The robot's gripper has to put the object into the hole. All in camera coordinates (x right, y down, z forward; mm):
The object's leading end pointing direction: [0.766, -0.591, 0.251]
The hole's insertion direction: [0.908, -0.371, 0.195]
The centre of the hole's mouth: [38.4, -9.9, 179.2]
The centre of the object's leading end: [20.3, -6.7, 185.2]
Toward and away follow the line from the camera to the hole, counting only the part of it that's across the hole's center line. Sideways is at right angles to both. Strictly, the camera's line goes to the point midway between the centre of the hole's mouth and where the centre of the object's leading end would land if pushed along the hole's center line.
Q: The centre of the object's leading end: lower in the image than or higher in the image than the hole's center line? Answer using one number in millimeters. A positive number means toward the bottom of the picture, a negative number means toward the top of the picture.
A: -4.0
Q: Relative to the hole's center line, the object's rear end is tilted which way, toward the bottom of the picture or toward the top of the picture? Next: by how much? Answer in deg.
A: 15° down
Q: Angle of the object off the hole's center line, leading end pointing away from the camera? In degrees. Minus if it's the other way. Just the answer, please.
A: +4
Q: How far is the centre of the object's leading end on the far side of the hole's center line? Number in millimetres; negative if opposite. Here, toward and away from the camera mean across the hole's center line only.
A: +9.3
